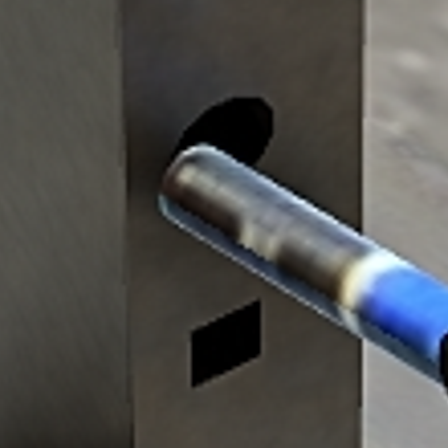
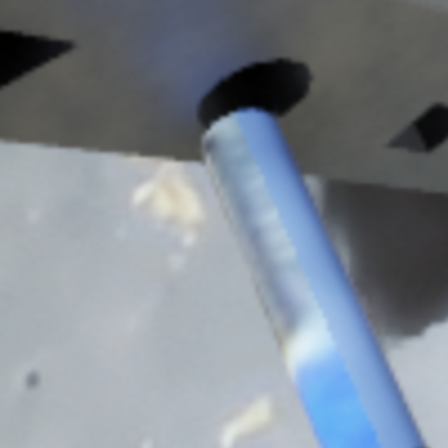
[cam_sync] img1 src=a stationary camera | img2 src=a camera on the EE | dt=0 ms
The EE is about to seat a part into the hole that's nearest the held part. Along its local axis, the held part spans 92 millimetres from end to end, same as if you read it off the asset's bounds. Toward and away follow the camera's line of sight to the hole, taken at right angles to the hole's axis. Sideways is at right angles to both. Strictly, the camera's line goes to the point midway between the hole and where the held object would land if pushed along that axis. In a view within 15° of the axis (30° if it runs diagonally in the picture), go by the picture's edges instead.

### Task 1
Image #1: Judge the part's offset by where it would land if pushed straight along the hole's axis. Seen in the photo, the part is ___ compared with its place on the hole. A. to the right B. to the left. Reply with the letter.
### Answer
B

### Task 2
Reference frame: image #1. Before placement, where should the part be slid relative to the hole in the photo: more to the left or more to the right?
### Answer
It should be slid more to the right.

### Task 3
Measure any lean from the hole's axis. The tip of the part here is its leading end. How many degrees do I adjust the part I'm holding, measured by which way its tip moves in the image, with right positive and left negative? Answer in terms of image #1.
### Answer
13°

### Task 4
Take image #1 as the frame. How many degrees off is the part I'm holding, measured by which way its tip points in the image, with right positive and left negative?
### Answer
-13°

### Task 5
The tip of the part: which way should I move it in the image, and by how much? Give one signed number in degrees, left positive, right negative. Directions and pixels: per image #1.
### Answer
-13°

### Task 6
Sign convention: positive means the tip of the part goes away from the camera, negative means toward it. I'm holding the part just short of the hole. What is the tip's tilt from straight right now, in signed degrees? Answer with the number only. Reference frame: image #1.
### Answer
5

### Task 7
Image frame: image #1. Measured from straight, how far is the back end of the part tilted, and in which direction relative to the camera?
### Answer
5°, toward the camera
